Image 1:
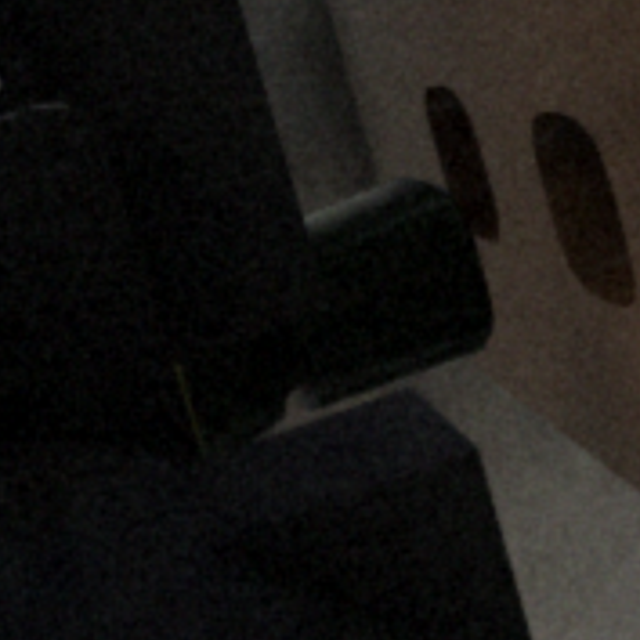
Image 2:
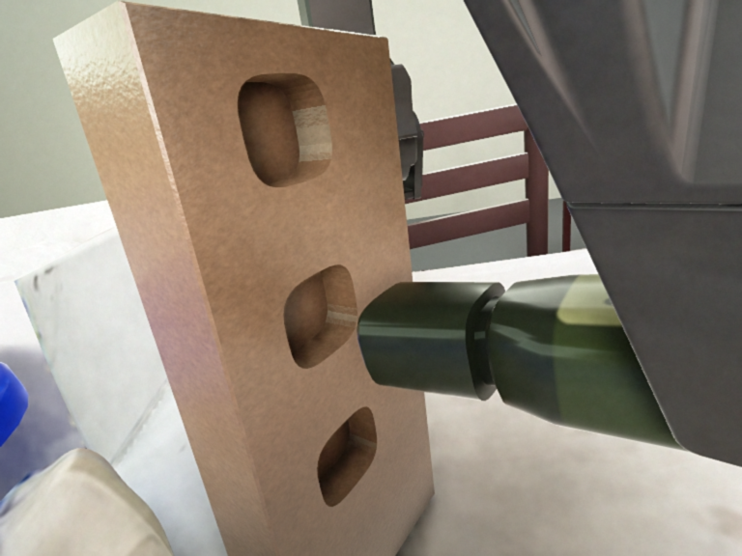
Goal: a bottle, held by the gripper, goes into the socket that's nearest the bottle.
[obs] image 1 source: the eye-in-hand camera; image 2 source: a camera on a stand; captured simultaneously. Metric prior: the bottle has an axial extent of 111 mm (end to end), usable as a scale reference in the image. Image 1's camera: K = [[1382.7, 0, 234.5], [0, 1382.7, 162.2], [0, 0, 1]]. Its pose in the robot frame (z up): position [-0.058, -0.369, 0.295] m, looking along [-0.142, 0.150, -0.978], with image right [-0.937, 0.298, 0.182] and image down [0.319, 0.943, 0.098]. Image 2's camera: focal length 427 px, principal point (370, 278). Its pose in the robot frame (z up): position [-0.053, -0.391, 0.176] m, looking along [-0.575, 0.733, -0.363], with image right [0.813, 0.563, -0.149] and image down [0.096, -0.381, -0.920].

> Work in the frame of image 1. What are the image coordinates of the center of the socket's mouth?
(581, 208)
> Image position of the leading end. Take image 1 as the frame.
(451, 259)
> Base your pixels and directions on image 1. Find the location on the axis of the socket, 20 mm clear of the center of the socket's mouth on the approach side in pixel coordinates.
(437, 260)
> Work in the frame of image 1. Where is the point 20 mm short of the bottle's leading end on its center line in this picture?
(310, 313)
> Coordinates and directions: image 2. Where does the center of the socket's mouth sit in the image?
(324, 315)
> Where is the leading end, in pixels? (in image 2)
(387, 330)
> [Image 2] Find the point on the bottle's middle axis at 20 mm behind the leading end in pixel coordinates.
(468, 337)
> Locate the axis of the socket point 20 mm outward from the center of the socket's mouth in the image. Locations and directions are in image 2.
(392, 328)
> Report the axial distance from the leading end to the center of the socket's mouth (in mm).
17.8 mm
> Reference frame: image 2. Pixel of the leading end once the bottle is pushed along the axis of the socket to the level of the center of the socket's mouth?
(327, 319)
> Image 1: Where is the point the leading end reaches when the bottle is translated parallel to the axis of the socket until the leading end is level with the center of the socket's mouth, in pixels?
(578, 213)
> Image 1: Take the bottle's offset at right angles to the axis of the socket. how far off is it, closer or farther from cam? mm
farther, 1.7 mm
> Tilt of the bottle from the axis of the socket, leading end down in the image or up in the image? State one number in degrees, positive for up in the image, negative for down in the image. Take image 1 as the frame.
+1
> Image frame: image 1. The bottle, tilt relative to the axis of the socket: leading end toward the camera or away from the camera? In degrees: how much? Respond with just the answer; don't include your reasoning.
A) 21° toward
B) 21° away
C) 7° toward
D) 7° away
D
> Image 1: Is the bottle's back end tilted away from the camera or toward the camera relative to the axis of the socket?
toward
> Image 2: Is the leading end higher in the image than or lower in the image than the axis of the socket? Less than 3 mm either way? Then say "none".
none
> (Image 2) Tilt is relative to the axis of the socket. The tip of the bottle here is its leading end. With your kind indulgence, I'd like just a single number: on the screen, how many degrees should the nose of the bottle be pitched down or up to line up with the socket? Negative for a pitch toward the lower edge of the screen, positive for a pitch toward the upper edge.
+5°
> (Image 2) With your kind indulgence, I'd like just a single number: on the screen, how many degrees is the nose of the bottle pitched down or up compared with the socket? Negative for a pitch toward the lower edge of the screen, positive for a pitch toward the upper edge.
-5°
